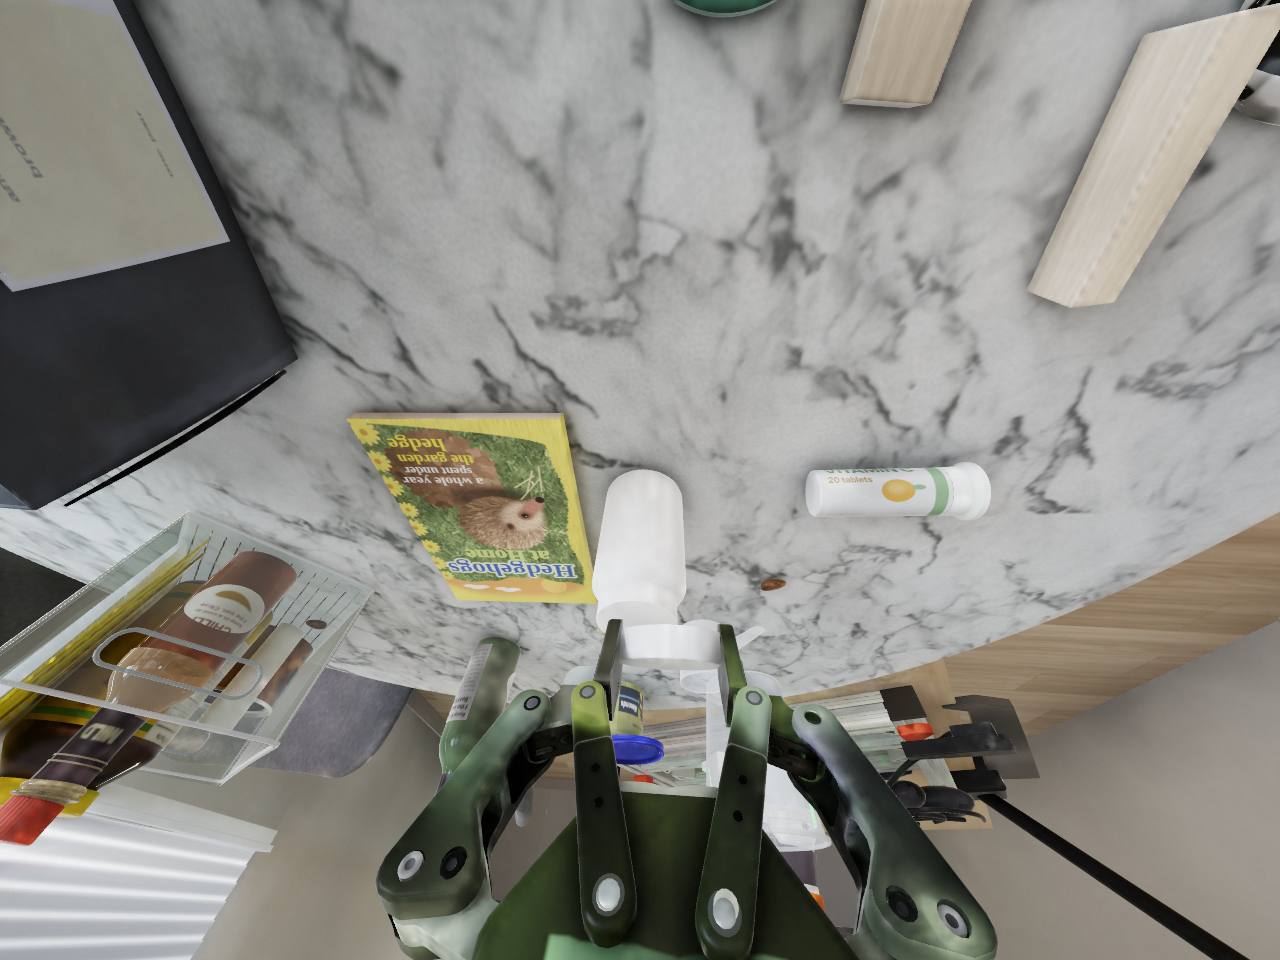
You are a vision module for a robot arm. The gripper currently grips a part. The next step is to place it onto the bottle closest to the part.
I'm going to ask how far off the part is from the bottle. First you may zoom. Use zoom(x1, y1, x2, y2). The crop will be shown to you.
zoom(590, 510, 840, 760)
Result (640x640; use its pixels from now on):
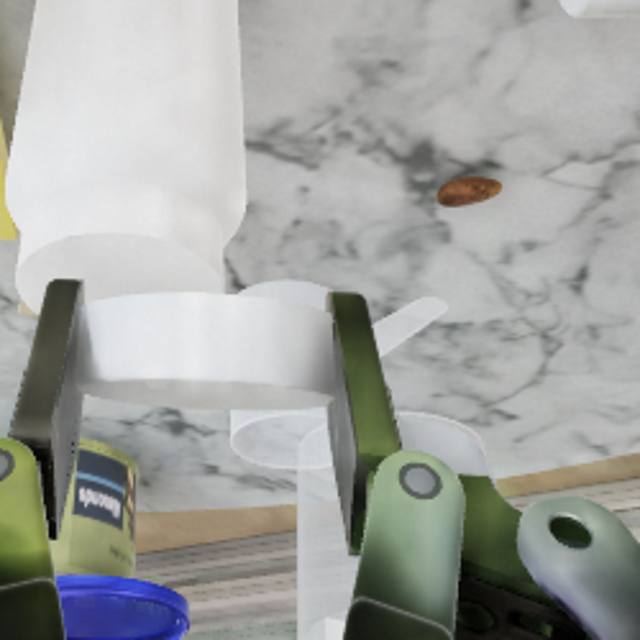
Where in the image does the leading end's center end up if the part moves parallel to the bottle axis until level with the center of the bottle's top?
[206, 270]
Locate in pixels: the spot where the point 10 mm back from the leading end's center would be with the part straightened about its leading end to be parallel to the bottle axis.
[207, 373]
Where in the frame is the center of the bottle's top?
[119, 289]
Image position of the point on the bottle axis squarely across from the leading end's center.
[116, 337]
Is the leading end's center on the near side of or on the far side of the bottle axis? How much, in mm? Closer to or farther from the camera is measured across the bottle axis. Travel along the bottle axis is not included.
near side, 9 mm
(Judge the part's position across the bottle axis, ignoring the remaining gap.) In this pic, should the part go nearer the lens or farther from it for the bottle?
Farther
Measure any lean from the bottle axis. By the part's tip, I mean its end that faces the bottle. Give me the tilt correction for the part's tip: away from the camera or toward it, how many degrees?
Away from the camera, 18°
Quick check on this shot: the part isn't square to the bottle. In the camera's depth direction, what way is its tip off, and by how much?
Toward the camera, 18°
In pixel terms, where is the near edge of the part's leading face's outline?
[212, 293]
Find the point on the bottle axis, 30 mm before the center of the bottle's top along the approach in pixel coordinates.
[109, 451]
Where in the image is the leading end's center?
[206, 318]
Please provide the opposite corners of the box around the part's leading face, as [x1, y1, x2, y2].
[78, 292, 337, 339]
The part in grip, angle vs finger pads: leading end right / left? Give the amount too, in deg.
0°
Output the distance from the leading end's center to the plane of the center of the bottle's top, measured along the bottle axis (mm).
10 mm
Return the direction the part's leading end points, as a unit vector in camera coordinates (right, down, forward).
[0.05, -0.85, 0.52]
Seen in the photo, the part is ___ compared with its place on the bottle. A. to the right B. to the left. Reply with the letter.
A
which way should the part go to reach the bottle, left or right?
left
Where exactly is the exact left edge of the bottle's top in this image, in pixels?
[15, 285]
